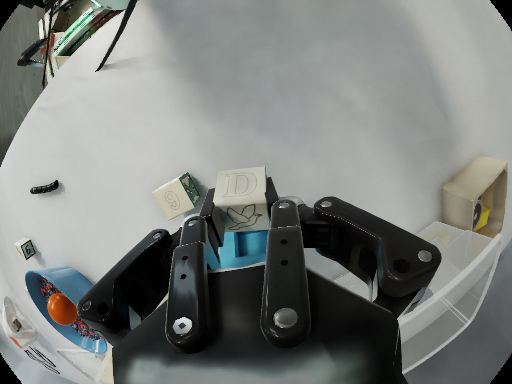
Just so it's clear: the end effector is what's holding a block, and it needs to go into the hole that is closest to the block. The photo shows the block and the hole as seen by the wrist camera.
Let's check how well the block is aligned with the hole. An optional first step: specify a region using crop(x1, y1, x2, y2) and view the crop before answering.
crop(200, 150, 320, 270)
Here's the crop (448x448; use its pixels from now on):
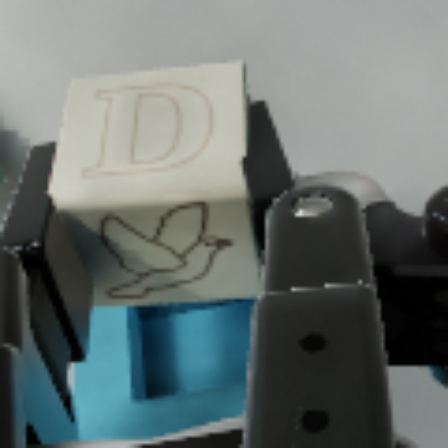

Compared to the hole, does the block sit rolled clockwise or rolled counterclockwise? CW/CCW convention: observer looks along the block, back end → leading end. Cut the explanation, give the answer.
Clockwise

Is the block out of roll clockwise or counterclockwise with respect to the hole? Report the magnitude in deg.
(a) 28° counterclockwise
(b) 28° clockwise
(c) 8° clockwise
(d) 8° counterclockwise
c

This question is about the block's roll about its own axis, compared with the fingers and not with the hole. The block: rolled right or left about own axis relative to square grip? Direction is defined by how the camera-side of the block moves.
Left

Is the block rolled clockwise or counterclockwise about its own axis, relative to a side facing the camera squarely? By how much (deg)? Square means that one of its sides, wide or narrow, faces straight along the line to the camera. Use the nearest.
14° clockwise

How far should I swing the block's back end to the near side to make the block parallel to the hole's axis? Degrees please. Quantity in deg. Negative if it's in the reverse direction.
-6

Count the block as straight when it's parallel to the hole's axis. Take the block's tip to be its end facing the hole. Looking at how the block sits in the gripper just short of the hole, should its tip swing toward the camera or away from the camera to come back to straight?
Its tip should swing 6° toward the camera.

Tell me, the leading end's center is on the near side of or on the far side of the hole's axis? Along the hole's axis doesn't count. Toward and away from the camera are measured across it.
Far side

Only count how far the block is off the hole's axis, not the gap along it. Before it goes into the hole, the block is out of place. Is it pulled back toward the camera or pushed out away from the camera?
Pushed out
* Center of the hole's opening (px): (204, 325)
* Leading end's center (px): (181, 239)
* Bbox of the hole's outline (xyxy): [124, 254, 296, 402]
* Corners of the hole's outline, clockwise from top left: (124, 283), (268, 254), (296, 371), (132, 402)
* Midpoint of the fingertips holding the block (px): (160, 172)
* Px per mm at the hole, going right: 4.9
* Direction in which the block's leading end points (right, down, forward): [0.14, 0.68, 0.72]
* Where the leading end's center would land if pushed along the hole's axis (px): (202, 312)
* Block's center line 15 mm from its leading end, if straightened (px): (164, 180)
